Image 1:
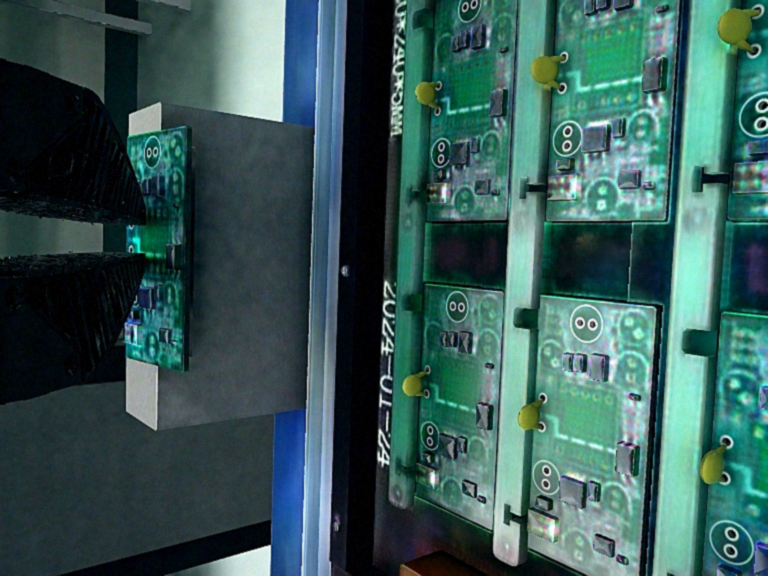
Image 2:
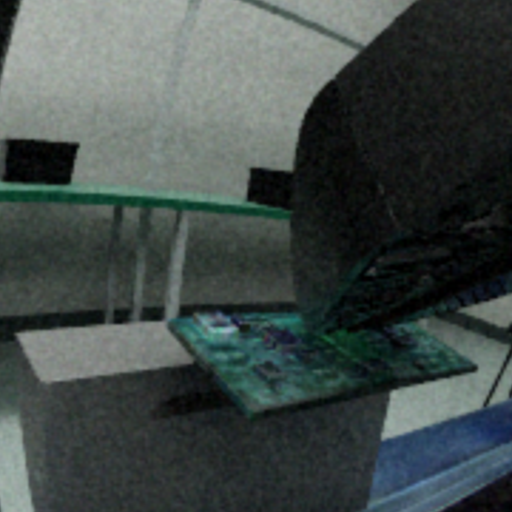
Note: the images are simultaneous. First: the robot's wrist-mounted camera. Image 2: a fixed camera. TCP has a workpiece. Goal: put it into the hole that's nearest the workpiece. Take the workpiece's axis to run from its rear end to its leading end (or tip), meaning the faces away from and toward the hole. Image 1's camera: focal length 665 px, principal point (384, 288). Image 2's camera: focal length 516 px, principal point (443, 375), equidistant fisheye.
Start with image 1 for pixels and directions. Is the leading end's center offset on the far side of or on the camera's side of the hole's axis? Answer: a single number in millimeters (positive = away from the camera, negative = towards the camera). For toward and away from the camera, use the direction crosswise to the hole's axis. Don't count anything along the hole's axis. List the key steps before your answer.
Image 1: leading end at (126, 248), hole at (186, 252)
Image 2: leading end at (297, 311), hole at (277, 388)
Let g be the gap along the axis, d the offset away from image 1's camera, and s the offset downward in image 1
s ≈ 0.0 mm
In image 1 it looks -17.6 mm out along the axis: 0.38 g + 0.92 d = -17.6
In image 2 it looks -5.5 mm out along the axis: 0.7 g + 0.35 d - 0.62 s = -5.5
Solving: g = 2.2 mm, d = -20.0 mm
=> -20.0
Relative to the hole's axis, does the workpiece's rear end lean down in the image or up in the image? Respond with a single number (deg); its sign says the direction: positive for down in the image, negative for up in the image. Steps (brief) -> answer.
Leading end at (126, 248)
30 mm back along its center line: (181, 250)
If it were straight, that would be at (162, 250)
The difference has a component of 1.7 px up in the image
At about 3.73 px/mm, that's 1.7 / 3.73 = 0.5 mm
Its rear end leans asin(0.5 / 30) = 1° that way, so its leading end points down in the image
=> -1
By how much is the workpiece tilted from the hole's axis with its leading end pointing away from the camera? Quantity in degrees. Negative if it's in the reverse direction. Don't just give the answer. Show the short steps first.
Leading end at (126, 248)
30 mm back along its center line: (181, 250)
If it were straight, that would be at (162, 250)
The difference has a component of 18.7 px away from the camera
At about 3.65 px/mm, that's 18.7 / 3.65 = 5.1 mm
Its rear end leans asin(5.1 / 30) = 10° that way, so its leading end points towards the camera
=> -10
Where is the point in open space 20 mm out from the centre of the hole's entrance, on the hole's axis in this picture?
(213, 254)
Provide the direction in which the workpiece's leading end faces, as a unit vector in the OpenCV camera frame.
[-0.75, -0.06, 0.66]
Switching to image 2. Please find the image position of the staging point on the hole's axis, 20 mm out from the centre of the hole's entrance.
(332, 422)
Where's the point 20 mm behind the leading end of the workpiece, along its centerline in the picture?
(353, 353)
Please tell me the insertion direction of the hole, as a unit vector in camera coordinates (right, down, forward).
[-0.79, -0.35, 0.50]
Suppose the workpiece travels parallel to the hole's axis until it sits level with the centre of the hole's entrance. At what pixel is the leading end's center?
(292, 309)
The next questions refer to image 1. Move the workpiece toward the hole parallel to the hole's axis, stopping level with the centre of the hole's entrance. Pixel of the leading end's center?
(124, 247)
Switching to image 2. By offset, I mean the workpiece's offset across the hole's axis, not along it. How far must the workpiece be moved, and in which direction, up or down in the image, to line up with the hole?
18.1 mm down
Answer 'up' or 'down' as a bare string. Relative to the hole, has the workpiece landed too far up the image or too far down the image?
up
